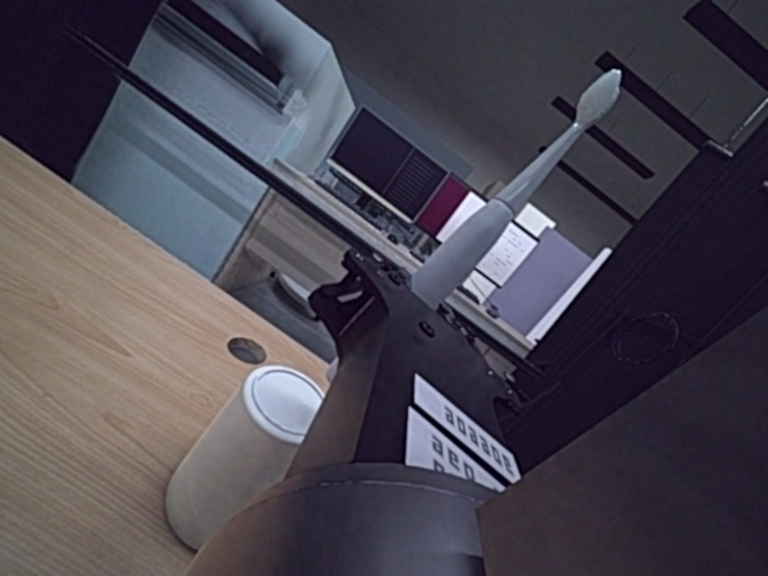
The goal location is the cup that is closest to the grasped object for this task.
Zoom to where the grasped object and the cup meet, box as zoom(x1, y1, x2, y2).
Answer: zoom(170, 340, 400, 570)
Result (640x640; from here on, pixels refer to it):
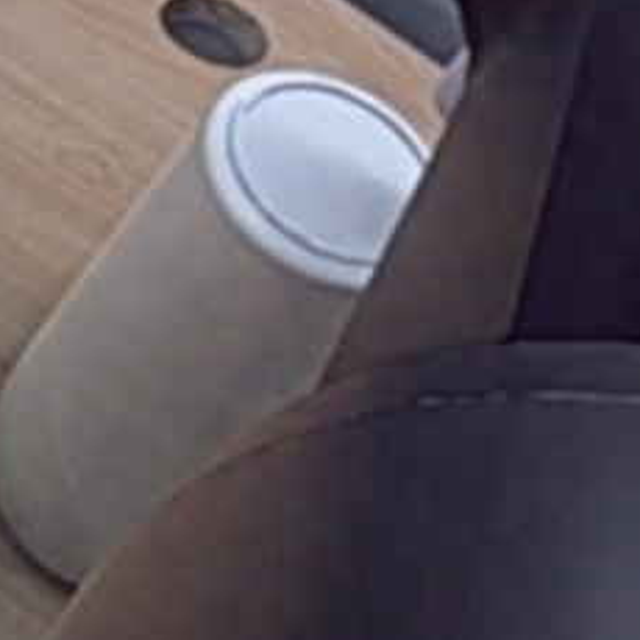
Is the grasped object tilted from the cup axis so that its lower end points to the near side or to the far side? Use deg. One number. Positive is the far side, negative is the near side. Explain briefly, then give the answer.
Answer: If it were straight, the grasped object would be seen about 60° from end-on
It's seen about 62° from end-on
Its rear end leans 62 - 60 = 2° to the far side, so its lower end points to the near side
So: -2
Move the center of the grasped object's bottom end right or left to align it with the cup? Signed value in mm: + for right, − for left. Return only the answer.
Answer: -18.3
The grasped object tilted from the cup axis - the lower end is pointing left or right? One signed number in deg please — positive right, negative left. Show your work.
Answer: Lower end at (472, 119)
10 mm back along its center line: (500, 89)
If it were straight, that would be at (497, 87)
The difference has a component of 4.0 px right
At about 4.41 px/mm, that's 4.0 / 4.41 = 0.9 mm
Its rear end leans asin(0.9 / 10) = 5° that way, so its lower end points left
So: -5
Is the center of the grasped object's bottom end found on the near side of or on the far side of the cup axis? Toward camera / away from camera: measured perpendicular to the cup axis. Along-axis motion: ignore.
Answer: Near side
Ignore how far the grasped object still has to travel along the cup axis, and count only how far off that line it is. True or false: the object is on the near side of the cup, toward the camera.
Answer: True
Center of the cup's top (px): (339, 166)
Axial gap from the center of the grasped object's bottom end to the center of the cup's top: 31.8 mm
